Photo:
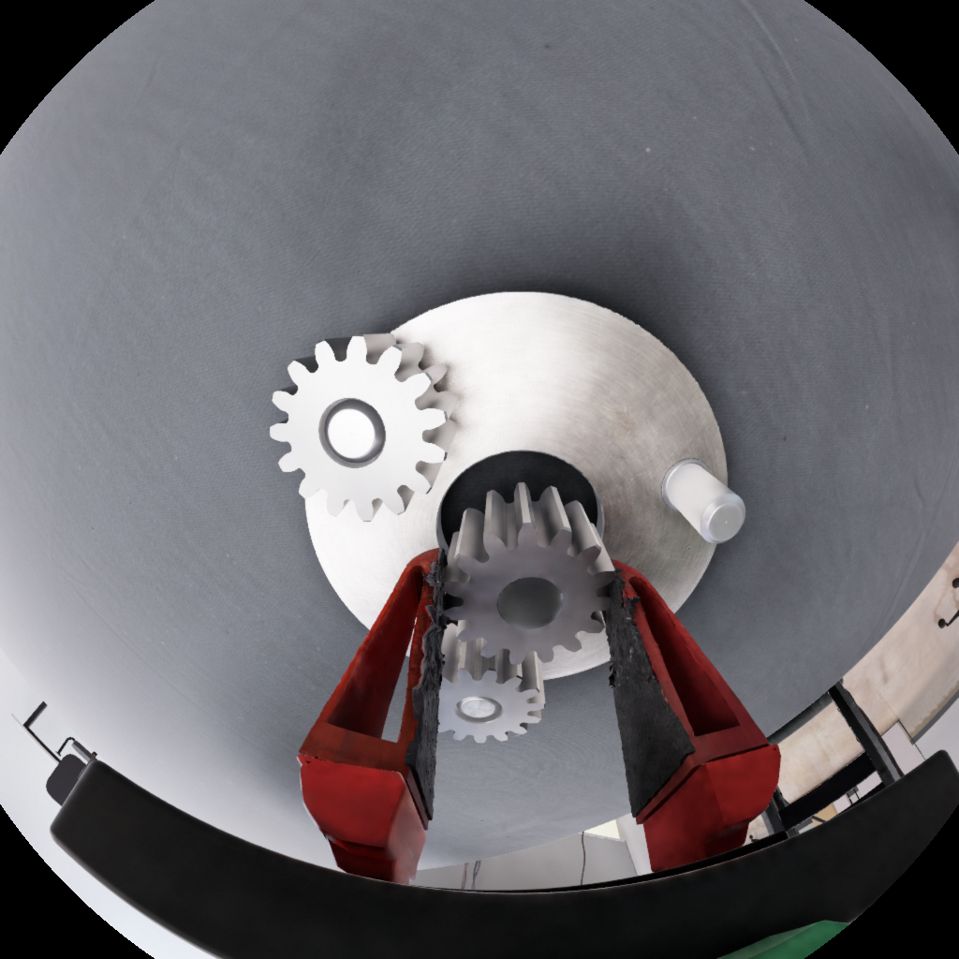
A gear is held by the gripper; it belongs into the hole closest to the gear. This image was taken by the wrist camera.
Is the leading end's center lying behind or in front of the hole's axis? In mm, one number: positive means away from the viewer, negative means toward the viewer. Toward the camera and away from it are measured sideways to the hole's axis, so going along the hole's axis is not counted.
3
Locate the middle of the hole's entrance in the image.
x=520, y=532
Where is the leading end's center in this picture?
x=524, y=550
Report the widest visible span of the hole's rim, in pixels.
165 px
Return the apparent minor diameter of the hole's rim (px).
145 px
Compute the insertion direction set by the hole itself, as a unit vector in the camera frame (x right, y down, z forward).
[0.04, -0.35, 0.93]
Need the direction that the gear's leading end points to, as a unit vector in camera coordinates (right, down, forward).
[0.05, -0.34, 0.94]
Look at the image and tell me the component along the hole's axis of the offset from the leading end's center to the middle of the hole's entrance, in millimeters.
7 mm
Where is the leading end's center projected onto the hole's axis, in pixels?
x=522, y=542
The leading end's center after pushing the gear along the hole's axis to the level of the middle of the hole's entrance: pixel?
x=523, y=539
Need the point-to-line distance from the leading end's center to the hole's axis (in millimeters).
3 mm
